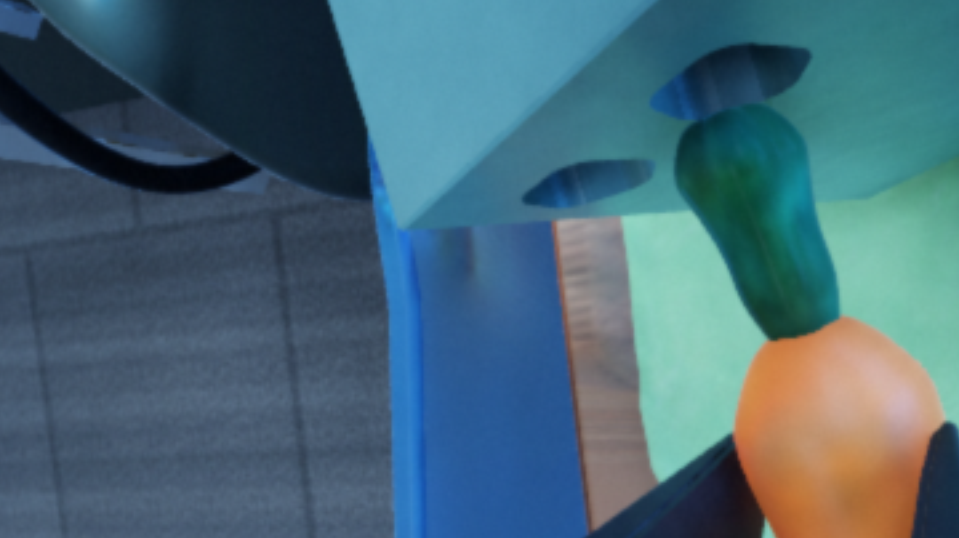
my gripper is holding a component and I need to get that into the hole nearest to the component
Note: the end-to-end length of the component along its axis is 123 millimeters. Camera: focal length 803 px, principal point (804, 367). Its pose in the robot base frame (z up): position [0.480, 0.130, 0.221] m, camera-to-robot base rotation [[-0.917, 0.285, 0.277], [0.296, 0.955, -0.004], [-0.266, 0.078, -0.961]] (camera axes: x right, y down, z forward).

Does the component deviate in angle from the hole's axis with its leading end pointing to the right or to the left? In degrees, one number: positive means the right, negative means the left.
-3

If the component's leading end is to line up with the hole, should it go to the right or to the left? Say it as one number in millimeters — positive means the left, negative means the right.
-2.5

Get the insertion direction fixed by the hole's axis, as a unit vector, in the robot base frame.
[0.00, -1.00, 0.00]

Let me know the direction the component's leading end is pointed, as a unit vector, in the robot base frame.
[0.00, -0.98, 0.21]

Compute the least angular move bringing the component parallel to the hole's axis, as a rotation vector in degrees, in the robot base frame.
[12, 0, 0]

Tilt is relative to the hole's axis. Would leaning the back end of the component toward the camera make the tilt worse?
No

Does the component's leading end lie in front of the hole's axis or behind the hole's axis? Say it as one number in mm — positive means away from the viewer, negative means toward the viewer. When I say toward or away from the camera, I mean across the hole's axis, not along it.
4.3

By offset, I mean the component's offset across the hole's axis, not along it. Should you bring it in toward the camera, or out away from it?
In toward the camera
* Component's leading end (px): (720, 112)
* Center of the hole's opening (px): (732, 82)
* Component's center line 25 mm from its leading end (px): (788, 294)
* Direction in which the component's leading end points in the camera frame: [-0.34, -0.92, -0.20]
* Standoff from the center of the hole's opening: 1.7 mm
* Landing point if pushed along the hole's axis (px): (716, 100)
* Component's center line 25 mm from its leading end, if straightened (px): (778, 298)
